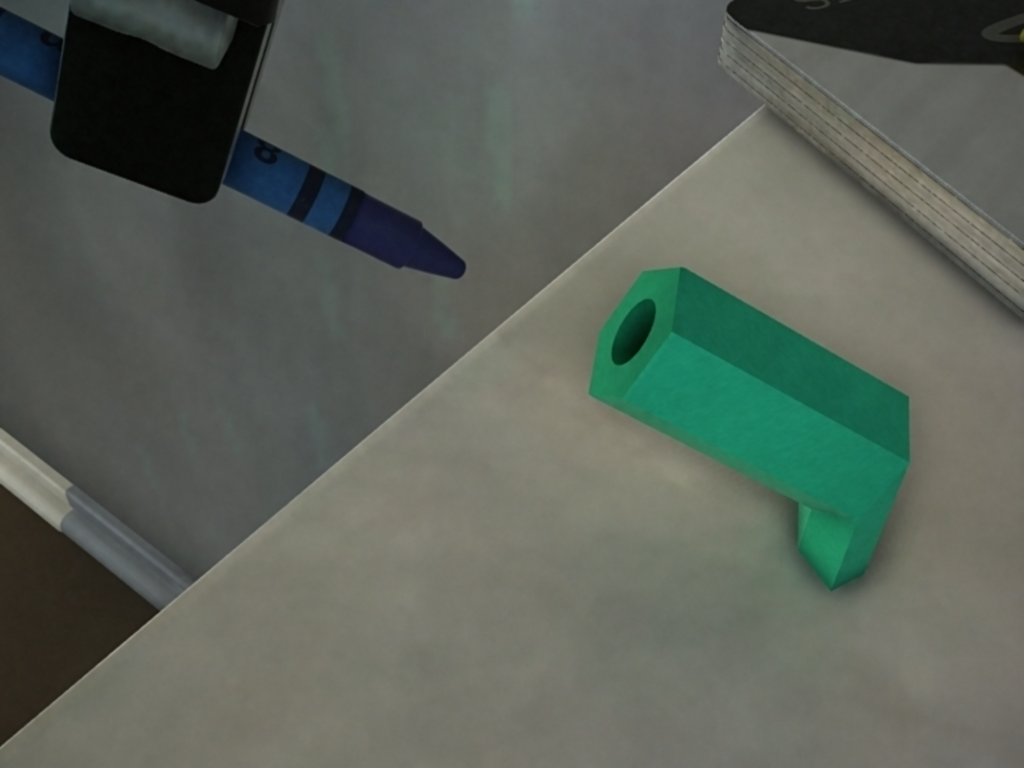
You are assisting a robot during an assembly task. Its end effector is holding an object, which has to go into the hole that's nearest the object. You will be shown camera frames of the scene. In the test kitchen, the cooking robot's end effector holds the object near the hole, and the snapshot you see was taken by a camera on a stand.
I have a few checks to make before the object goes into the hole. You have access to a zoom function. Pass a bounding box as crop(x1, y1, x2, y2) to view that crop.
crop(190, 150, 670, 630)
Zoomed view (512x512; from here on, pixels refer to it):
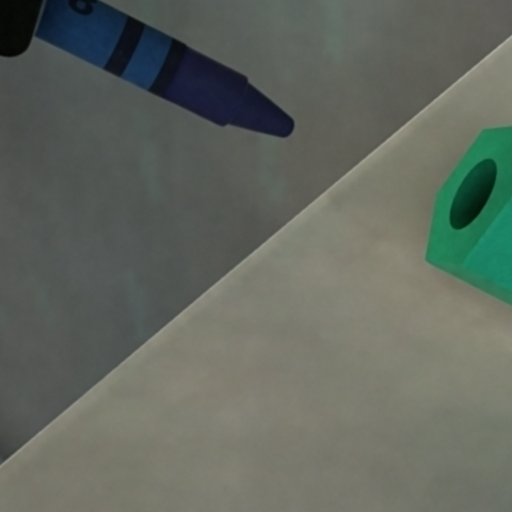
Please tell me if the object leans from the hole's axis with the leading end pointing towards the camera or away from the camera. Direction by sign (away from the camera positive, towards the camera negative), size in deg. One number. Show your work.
If it were straight, the object would be seen about 75° from end-on
It's seen about 76° from end-on
Its tail end leans 76 - 75 = 1° away from the camera, so its leading end points towards the camera
=> -1
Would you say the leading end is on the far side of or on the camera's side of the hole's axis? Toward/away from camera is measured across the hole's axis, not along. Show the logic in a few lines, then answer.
Leading end at [292, 130], hole at [472, 193]
Gap along the axis ≈ 24.5 mm
Pushed straight in, it lands at [437, 207]
Its miss has a component of 24.0 px away from the camera
Scale that way ≈ 2.74 px/mm
Offset = 24.0 / 2.74 = 8.8 mm
=> far side
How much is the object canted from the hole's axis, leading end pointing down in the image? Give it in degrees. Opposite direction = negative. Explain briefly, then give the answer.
Leading end at [292, 130]
30 mm back along its center line: [92, 31]
If it were straight, that would be at [95, 25]
The difference has a component of 5.9 px down in the image
At about 7.68 px/mm, that's 5.9 / 7.68 = 0.8 mm
Its tail end leans asin(0.8 / 30) = 2° that way, so its leading end points up in the image
=> -2
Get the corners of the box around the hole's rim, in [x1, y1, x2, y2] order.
[449, 158, 496, 229]
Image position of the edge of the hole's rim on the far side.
[459, 187]
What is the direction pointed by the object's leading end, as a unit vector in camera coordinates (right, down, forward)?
[0.86, 0.40, 0.32]
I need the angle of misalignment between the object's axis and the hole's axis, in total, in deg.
2°
